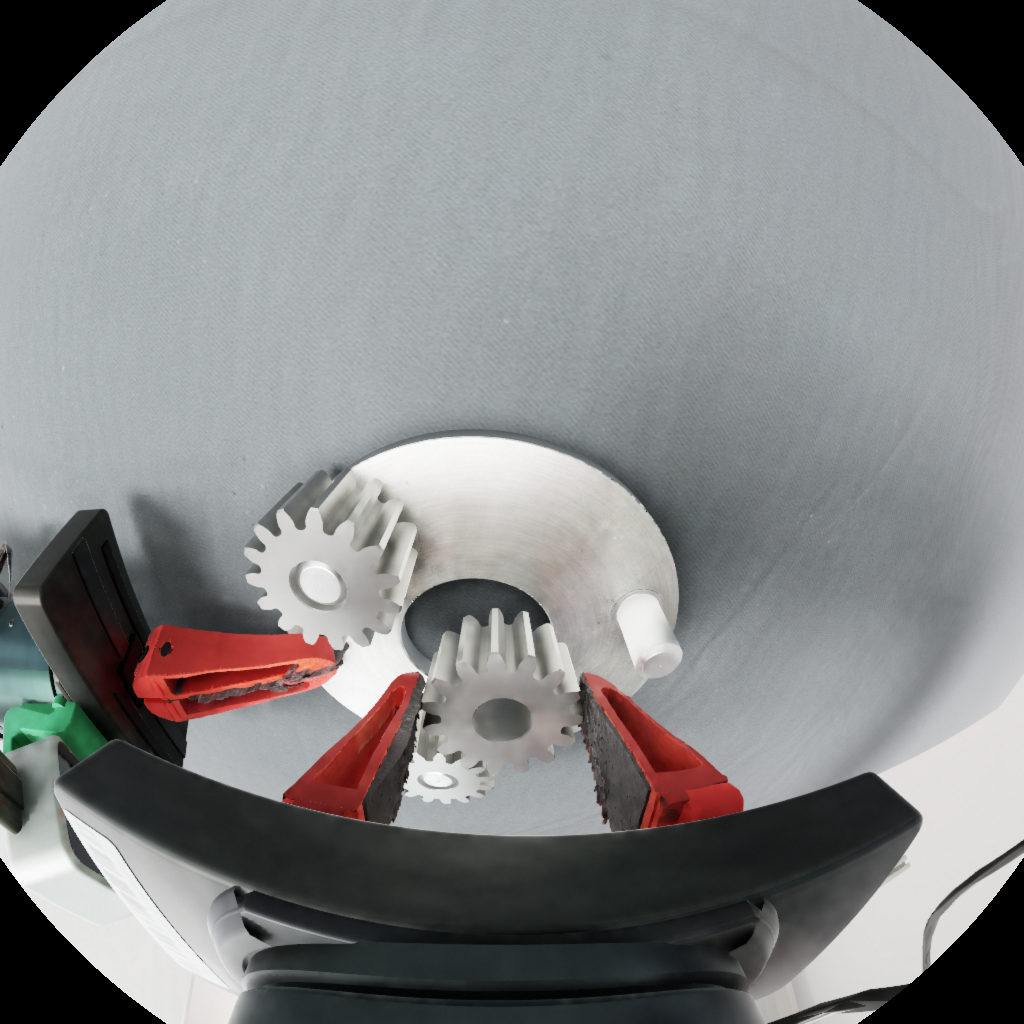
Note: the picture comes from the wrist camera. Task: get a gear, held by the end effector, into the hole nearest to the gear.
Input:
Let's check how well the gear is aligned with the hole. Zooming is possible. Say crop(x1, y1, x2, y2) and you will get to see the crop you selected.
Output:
crop(370, 490, 690, 810)
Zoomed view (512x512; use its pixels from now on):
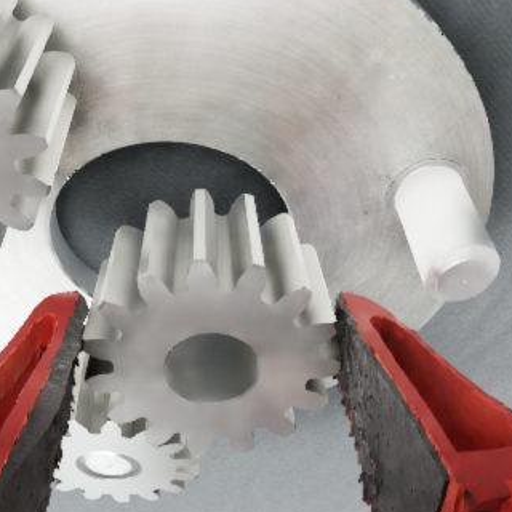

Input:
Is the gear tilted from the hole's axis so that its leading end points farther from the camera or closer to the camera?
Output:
farther

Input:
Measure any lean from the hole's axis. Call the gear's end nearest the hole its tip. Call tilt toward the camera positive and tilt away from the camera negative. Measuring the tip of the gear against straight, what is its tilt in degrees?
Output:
-14°

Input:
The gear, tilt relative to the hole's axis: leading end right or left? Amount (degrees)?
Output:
1° right

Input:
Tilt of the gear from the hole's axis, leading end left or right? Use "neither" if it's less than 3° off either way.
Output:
neither

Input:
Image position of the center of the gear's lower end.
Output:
x=210, y=286

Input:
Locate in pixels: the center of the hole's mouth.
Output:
x=170, y=242

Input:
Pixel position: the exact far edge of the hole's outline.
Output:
x=171, y=320

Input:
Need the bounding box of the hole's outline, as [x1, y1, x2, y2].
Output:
[48, 143, 293, 319]

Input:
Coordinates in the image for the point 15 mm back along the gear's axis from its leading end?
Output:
x=211, y=332

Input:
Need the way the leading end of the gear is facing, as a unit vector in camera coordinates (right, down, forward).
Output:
[-0.03, -0.21, 0.98]

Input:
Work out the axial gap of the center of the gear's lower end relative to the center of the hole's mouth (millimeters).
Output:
13

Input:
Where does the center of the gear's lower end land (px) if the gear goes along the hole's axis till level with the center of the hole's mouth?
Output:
x=209, y=241

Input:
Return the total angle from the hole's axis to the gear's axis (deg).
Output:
14
